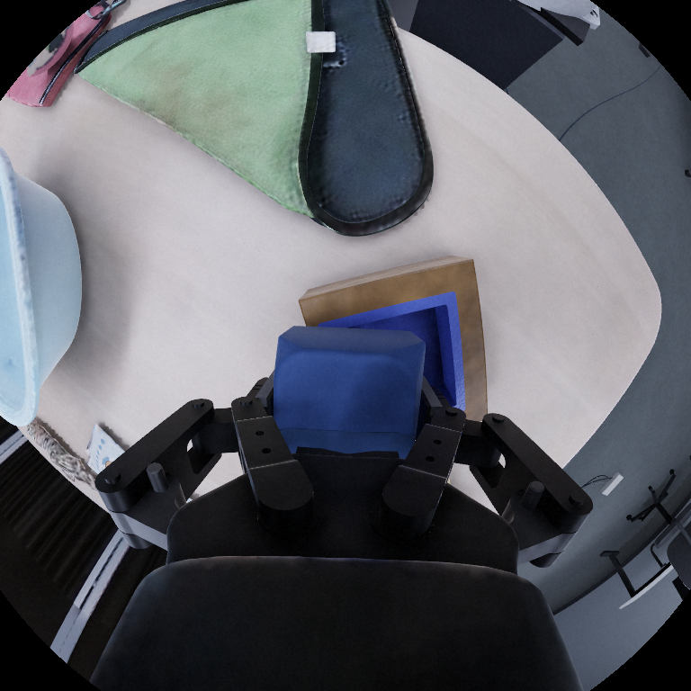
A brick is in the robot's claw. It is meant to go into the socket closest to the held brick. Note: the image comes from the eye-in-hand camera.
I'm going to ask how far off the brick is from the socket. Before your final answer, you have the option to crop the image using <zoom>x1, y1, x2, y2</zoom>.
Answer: <zoom>120, 150, 480, 510</zoom>
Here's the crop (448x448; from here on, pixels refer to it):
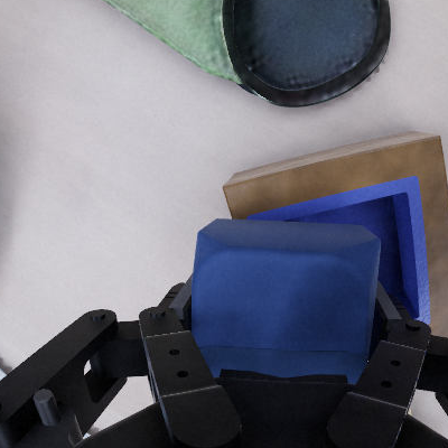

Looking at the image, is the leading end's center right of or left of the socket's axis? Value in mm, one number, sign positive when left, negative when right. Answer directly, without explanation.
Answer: 30.6

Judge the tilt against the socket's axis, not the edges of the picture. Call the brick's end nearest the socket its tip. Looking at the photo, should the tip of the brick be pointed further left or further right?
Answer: It should be pointed further right.

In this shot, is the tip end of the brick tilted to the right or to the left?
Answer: It's tilted to the left.

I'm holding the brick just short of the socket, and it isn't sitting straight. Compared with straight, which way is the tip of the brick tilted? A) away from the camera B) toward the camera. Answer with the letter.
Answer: A

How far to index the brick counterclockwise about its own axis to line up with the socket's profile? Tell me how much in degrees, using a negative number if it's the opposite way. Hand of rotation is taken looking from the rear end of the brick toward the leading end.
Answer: 17

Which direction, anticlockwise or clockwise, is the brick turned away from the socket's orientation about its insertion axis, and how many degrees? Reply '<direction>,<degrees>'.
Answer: clockwise,17

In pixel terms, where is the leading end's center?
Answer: (285, 294)

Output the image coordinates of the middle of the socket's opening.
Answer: (350, 276)

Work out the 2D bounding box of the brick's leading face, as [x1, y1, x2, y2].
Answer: [214, 218, 362, 359]

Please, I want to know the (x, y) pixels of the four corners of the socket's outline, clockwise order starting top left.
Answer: (262, 226), (406, 191), (422, 318), (298, 347)

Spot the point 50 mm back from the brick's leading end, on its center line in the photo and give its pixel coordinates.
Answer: (285, 346)

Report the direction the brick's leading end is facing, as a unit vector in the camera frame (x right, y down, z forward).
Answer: [0.02, -0.20, 0.98]

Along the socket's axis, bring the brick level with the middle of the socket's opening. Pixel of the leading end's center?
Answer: (285, 286)

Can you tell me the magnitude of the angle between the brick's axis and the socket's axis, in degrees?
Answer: 9 degrees
